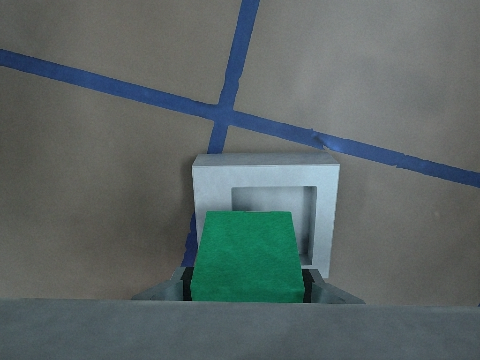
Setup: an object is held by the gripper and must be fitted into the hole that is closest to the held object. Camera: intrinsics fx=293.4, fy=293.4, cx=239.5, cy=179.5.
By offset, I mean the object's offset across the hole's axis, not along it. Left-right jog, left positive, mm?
-16.0 mm

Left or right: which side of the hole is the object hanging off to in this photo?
left

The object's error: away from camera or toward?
Away from the camera.

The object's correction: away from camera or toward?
Toward the camera.

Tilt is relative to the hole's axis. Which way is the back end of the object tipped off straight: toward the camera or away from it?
The back end is tipped away from the camera.

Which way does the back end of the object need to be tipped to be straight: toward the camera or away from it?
The back end needs to be tipped toward the camera.

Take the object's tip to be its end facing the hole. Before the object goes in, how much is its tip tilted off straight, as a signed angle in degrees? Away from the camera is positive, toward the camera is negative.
-11°
